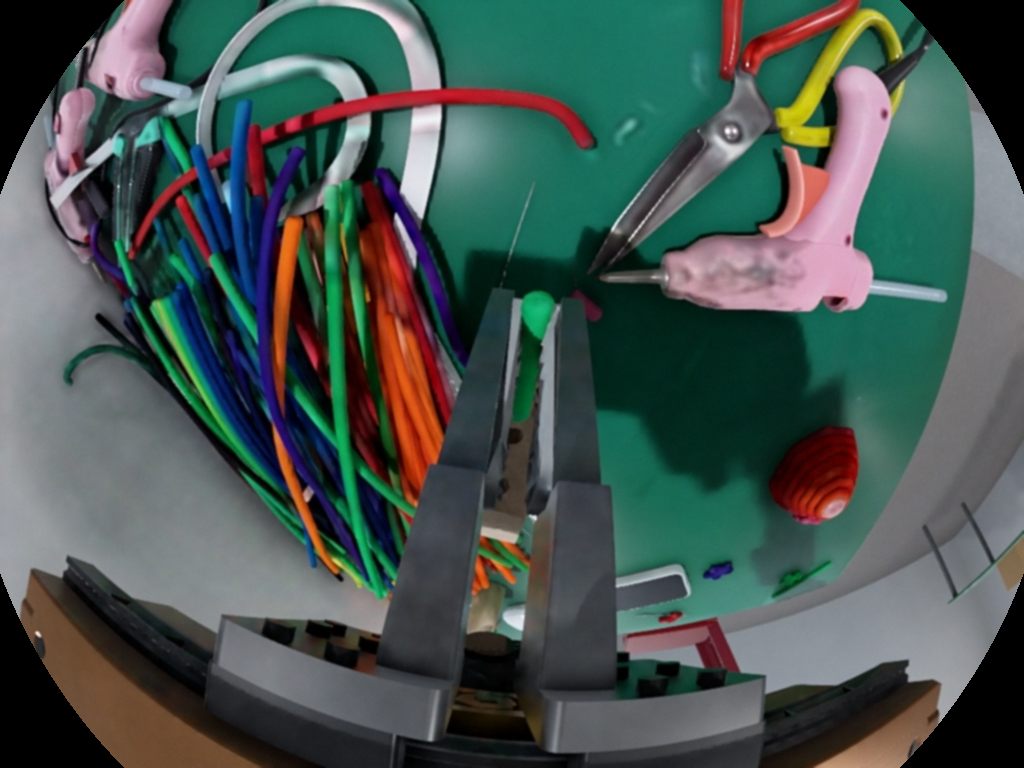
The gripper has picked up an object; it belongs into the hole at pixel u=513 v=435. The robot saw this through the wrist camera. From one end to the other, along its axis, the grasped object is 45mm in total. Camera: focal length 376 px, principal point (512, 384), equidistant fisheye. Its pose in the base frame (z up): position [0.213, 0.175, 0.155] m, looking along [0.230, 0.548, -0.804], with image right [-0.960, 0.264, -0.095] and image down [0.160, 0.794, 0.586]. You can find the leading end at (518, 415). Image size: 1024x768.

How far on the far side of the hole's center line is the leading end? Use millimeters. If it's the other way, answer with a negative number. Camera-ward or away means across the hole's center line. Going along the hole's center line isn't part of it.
-9
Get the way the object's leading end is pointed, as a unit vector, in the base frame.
[0.35, 0.88, -0.33]
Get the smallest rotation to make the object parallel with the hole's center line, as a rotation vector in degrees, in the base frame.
[5, -2, -1]
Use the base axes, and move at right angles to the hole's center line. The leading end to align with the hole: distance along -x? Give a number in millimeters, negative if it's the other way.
1
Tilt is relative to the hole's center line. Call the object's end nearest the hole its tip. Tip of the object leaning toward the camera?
No
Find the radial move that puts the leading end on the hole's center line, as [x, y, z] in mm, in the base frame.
[-1.0, -2.1, -8.9]
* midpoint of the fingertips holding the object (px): (533, 324)
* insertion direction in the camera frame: [-0.10, 0.62, 0.78]
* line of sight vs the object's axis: 29.4°
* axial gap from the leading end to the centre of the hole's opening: 27 mm
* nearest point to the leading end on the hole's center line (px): (522, 390)
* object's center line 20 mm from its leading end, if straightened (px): (527, 369)
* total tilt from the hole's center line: 5.2°
